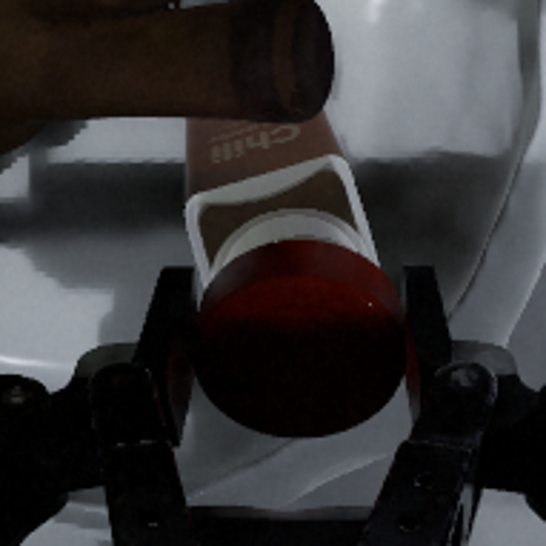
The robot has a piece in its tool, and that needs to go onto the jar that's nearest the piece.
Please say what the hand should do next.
Swing the piece's back end 8.4 degrees right and 3.1 degrees towards the camera, pivoting on its leading end. Then push it straight on.

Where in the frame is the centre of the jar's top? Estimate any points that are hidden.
(299, 310)

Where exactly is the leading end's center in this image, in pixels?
(301, 323)

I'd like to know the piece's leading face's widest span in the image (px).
204 px

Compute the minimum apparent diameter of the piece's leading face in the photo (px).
160 px

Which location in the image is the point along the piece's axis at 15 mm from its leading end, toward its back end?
(298, 365)

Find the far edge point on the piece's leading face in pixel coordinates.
(318, 398)

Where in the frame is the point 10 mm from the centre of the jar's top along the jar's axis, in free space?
(304, 333)

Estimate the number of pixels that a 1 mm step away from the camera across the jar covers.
3.8

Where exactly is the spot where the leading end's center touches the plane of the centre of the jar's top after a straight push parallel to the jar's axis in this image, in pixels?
(298, 310)
